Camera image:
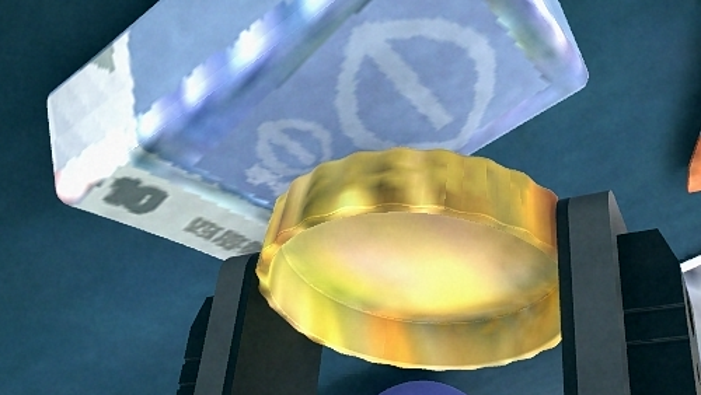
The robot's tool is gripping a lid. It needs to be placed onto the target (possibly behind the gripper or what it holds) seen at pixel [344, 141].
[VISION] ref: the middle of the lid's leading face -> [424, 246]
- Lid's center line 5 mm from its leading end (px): [421, 274]
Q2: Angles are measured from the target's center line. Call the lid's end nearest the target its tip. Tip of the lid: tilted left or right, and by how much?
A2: Right by 23°
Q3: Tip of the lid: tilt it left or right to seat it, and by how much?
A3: Left by 23°
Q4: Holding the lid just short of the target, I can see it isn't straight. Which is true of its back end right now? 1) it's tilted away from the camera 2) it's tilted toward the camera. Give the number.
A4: 2
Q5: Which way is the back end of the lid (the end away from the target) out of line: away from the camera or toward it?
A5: Toward it
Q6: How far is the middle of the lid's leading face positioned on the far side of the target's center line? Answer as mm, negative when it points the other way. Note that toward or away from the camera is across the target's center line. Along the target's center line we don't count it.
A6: 7.6
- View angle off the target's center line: 53 degrees
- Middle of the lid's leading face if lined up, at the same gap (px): [379, 237]
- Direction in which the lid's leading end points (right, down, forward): [0.11, -0.84, 0.54]
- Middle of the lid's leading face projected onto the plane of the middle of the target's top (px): [387, 155]
